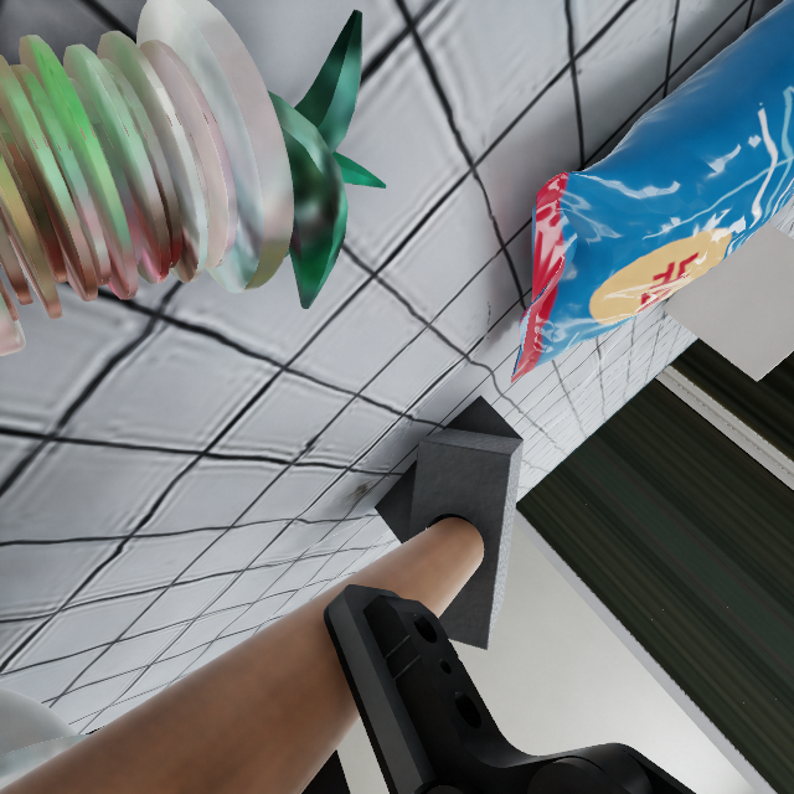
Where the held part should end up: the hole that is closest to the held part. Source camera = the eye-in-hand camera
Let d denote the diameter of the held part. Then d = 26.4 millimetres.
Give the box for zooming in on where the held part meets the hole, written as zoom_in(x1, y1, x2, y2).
zoom_in(330, 470, 540, 680)
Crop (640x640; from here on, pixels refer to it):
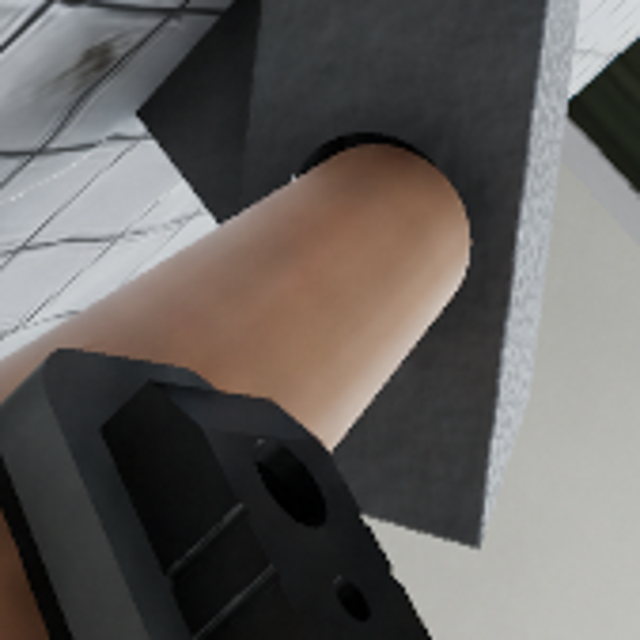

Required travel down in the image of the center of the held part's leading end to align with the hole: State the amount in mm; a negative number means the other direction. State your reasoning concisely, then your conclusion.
Leading end at (382, 233), hole at (372, 221)
Gap along the axis ≈ 4.9 mm
Pushed straight in, it lands at (390, 223)
Its miss has a component of 0.0 px down in the image
Scale that way ≈ 6.5 px/mm
Offset = 0.0 / 6.5 = 0.0 mm
So: 0.0

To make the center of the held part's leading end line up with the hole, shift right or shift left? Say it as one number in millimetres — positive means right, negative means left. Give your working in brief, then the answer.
Leading end at (382, 233), hole at (372, 221)
Gap along the axis ≈ 4.9 mm
Pushed straight in, it lands at (390, 223)
Its miss has a component of 17.6 px right
Scale that way ≈ 6.5 px/mm
Offset = 17.6 / 6.5 = 2.7 mm
So: -2.7

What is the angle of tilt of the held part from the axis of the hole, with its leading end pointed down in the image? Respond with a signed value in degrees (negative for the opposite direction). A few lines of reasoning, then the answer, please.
Leading end at (382, 233)
50 mm back along its center line: (283, 321)
If it were straight, that would be at (287, 367)
The difference has a component of 44.3 px up in the image
At about 8.33 px/mm, that's 44.3 / 8.33 = 5.3 mm
Its back end leans asin(5.3 / 50) = 6° that way, so its leading end points down in the image
So: 6

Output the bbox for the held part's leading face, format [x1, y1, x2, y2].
[297, 143, 471, 324]

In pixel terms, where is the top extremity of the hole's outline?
(373, 132)

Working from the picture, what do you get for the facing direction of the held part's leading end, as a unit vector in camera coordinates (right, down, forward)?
[0.34, 0.07, 0.94]

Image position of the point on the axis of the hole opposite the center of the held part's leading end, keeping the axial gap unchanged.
(365, 231)
